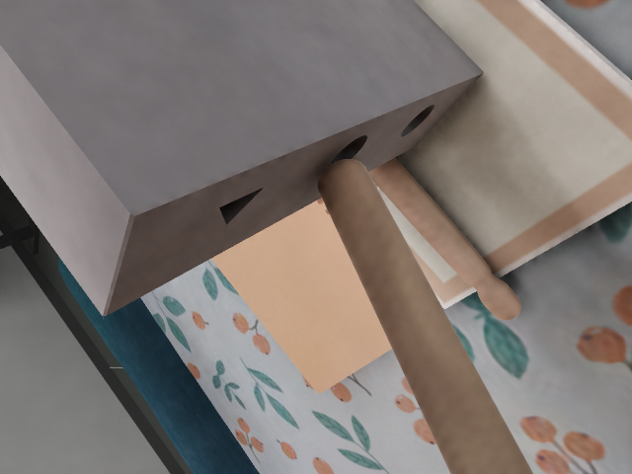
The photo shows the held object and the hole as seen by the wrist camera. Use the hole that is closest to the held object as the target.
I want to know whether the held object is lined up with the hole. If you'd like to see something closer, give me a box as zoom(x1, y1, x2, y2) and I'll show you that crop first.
zoom(220, 90, 490, 360)
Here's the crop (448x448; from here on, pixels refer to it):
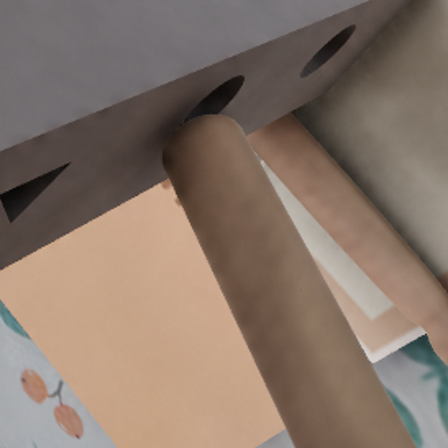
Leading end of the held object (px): (194, 132)
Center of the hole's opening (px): (210, 107)
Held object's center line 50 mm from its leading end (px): (309, 359)
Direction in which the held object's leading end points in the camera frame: [-0.35, -0.81, 0.47]
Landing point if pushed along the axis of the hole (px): (185, 122)

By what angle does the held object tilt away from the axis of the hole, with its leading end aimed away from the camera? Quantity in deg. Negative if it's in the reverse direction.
+22

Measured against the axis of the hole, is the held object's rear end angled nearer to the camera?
Yes

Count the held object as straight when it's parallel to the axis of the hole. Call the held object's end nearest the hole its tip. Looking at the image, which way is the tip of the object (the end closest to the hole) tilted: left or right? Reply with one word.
right

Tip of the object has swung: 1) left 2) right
2

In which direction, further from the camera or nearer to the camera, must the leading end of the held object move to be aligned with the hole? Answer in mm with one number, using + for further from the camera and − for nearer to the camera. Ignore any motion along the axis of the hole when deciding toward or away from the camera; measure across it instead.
+5

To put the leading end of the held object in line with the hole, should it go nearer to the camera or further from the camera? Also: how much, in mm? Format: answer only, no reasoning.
Further, 5 mm
